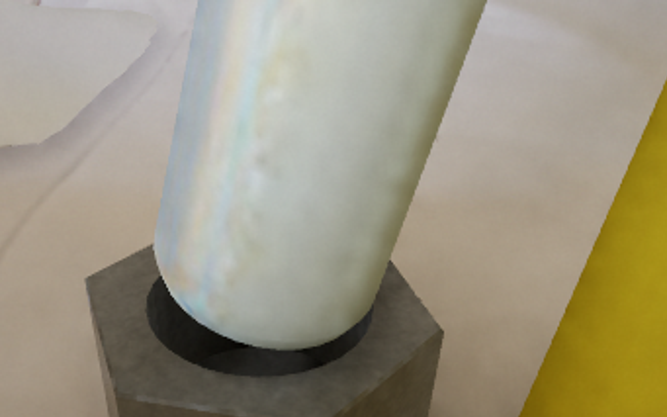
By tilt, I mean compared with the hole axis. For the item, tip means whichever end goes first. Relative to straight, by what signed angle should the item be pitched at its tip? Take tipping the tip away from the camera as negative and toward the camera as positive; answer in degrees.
+6°

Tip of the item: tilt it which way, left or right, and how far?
12° to the right

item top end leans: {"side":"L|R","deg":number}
{"side":"R","deg":12}

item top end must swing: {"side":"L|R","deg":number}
{"side":"L","deg":12}
